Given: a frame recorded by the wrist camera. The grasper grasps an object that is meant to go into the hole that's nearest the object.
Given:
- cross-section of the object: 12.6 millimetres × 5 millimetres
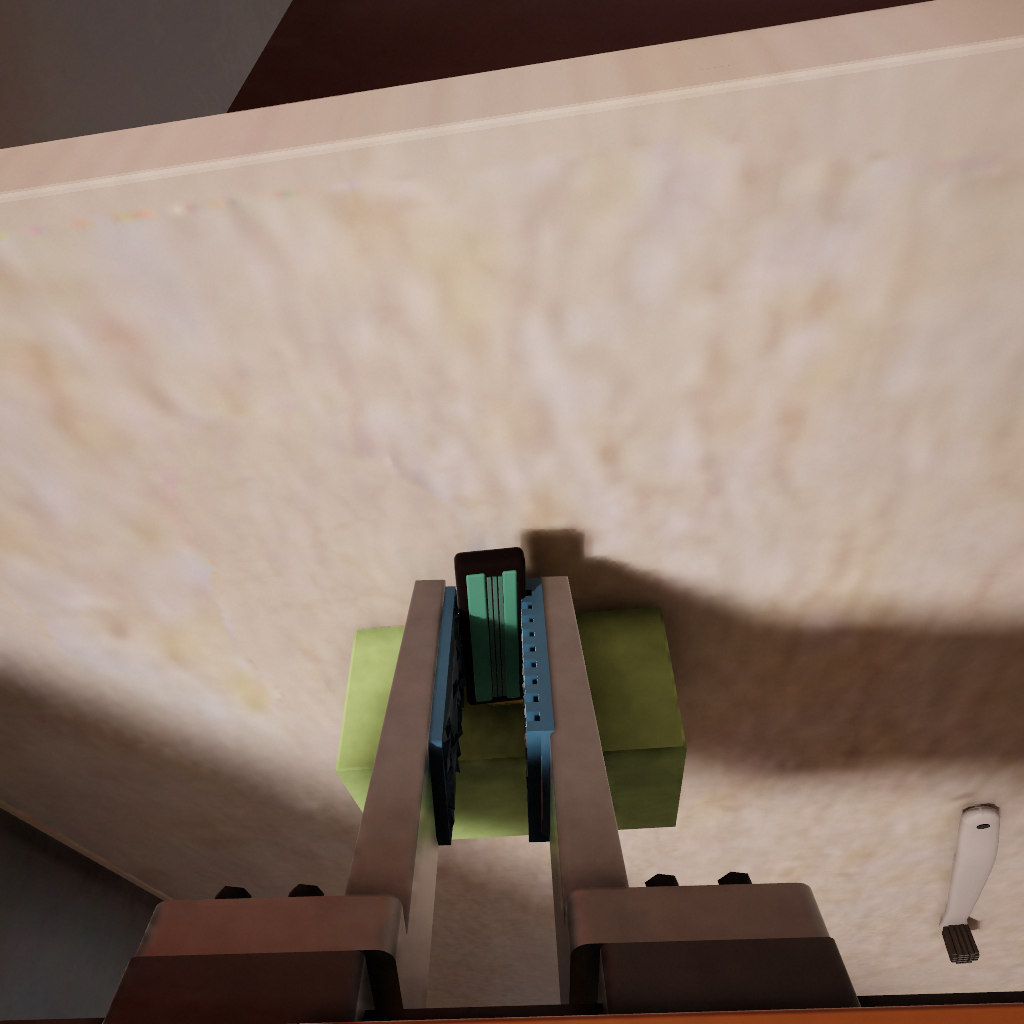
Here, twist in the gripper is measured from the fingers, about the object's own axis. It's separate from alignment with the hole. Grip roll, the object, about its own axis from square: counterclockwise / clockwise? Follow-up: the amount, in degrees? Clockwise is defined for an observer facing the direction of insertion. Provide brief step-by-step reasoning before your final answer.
Across its leading end, its midline runs from (466, 699) to (526, 692)
Square in the fingers, that would run from (466, 696) to (526, 694)
So it's rolled about 6° counterclockwise
Answer: counterclockwise, 6°
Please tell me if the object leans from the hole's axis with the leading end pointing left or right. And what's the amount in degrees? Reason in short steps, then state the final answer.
Leading end at (496, 695)
30 mm back along its center line: (491, 595)
If it were straight, that would be at (476, 614)
The difference has a component of 18.6 px right
At about 5.49 px/mm, that's 18.6 / 5.49 = 3.4 mm
Its tail end leans asin(3.4 / 30) = 7° that way, so its leading end points left
Answer: left, 7°
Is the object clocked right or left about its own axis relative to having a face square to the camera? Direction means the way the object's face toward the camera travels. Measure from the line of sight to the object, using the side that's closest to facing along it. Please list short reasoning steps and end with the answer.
Across its leading end, its midline runs from (466, 699) to (526, 692)
Square to the camera, that would run from (466, 697) to (526, 693)
So it's rolled about 4° right
Answer: right
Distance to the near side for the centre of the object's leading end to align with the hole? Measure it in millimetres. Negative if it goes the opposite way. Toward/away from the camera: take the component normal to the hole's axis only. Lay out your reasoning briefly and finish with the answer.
Leading end at (496, 695), hole at (515, 690)
Gap along the axis ≈ 3.4 mm
Pushed straight in, it lands at (498, 703)
Its miss has a component of 9.0 px to the near side
Scale that way ≈ 4.2 px/mm
Offset = 9.0 / 4.2 = 2.1 mm
Answer: -2.1
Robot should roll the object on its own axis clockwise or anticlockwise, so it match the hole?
clockwise
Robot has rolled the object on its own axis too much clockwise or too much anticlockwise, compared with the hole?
anticlockwise
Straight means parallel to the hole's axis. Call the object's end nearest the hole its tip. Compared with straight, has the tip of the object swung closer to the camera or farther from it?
closer
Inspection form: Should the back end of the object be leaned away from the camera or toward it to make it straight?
The back end should be leaned 7° toward the camera.
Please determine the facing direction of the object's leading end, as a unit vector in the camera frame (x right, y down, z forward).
[0.02, 0.77, 0.64]
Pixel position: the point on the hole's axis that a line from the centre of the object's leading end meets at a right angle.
(514, 682)
